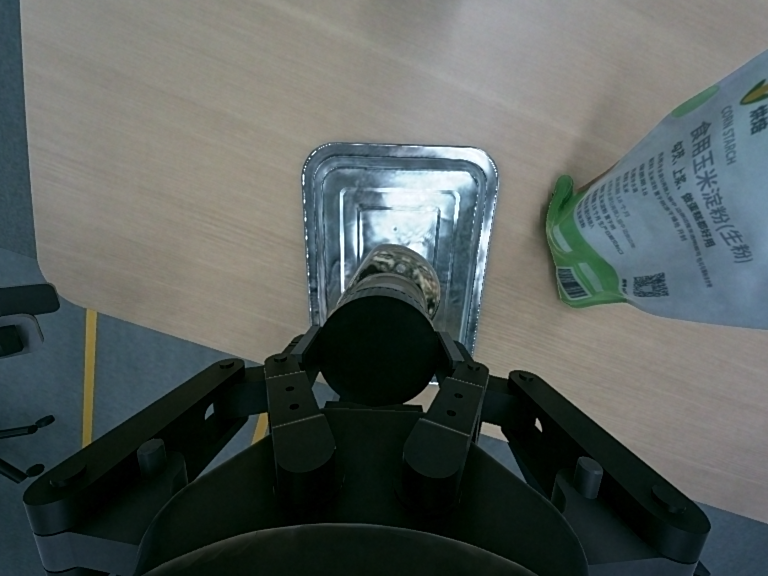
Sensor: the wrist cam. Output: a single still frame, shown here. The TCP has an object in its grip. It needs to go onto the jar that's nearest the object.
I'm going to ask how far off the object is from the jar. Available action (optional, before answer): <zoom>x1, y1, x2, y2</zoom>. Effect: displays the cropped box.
<zoom>280, 230, 470, 420</zoom>
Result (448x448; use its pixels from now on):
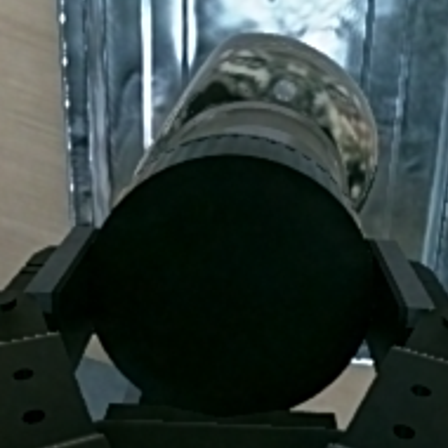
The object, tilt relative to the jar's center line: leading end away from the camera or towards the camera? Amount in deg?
Away, 5 deg
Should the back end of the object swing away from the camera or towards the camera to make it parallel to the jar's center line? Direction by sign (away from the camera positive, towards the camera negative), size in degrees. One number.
5
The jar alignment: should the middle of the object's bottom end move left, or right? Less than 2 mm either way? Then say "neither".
Right
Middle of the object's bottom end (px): x=233, y=258
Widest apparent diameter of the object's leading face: 258 px
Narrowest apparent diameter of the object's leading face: 239 px
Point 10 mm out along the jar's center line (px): x=248, y=229
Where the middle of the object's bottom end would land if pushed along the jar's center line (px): x=238, y=203
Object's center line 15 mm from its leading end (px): x=231, y=286
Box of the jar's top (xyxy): [156, 124, 342, 295]
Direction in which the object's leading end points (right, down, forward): [0.01, -0.22, 0.97]
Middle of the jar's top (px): x=248, y=214
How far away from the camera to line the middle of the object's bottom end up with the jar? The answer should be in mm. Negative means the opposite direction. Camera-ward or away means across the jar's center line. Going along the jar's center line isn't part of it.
3.3
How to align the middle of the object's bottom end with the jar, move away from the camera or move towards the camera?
Away
